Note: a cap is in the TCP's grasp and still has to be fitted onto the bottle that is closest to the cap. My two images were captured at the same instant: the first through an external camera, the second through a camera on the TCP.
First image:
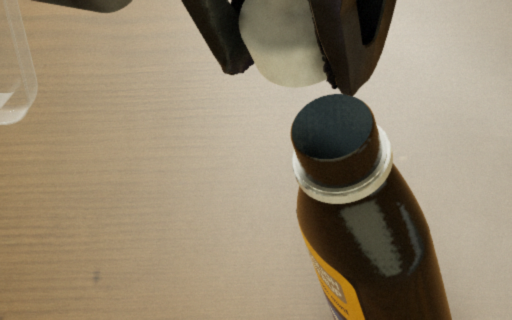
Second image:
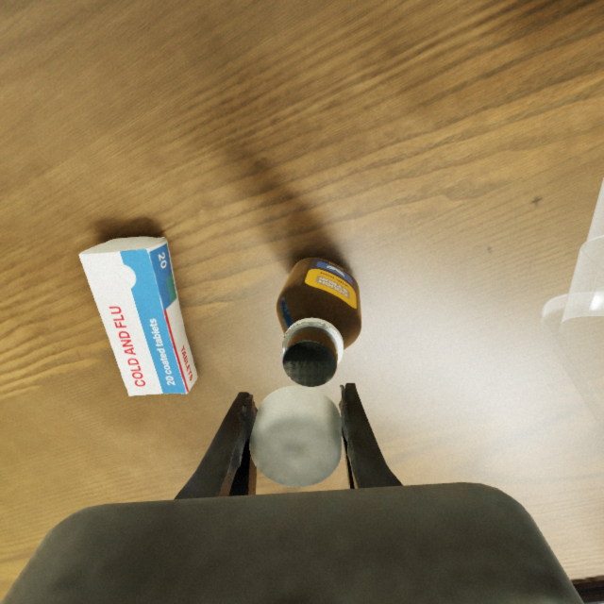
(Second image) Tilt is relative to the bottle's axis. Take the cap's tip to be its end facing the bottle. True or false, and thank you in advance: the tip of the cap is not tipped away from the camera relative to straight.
False
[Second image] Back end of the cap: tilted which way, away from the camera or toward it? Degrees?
Toward the camera, 5°
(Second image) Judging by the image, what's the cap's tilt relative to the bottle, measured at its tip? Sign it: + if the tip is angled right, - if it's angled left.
-2°
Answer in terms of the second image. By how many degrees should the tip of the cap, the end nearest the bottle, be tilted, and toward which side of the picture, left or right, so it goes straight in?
2° to the right
